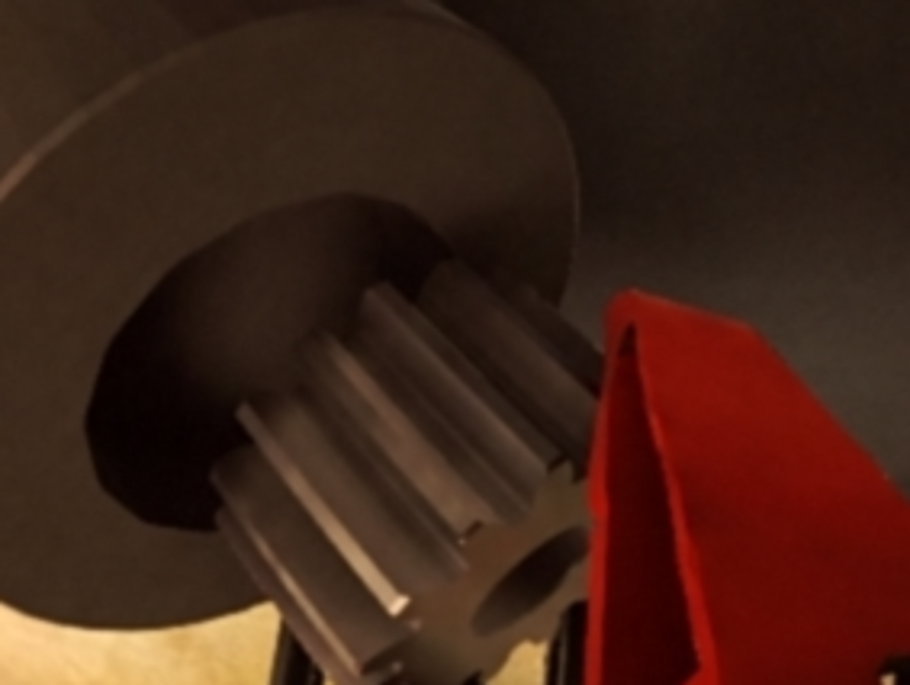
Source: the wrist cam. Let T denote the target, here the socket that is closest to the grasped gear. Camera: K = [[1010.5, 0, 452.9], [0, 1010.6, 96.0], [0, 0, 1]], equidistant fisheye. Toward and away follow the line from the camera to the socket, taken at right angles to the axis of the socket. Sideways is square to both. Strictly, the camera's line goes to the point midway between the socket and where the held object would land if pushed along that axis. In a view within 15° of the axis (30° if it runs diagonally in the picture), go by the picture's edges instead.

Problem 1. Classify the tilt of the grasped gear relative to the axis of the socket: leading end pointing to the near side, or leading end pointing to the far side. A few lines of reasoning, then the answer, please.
If it were straight, the grasped gear would be seen about 56° from end-on
It's seen about 60° from end-on
Its tail end leans 60 - 56 = 4° to the far side, so its leading end points to the near side
So: Near side
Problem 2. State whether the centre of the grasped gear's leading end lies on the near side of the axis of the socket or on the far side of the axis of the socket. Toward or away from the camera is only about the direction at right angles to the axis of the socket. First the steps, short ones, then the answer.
Leading end at (381, 416), socket at (287, 379)
Gap along the axis ≈ 3.0 mm
Pushed straight in, it lands at (366, 399)
Its miss has a component of 65.4 px to the far side
Scale that way ≈ 5.71 px/mm
Offset = 65.4 / 5.71 = 11.5 mm
So: Far side
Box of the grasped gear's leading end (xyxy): [208, 257, 530, 548]
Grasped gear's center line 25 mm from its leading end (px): (532, 580)
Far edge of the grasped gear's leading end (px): (434, 480)
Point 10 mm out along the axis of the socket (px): (340, 443)
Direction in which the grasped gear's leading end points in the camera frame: [-0.61, -0.48, 0.63]
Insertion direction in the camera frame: [-0.60, -0.42, 0.68]
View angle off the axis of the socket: 51°
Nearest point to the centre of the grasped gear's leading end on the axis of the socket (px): (302, 398)
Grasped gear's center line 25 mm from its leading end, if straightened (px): (530, 574)
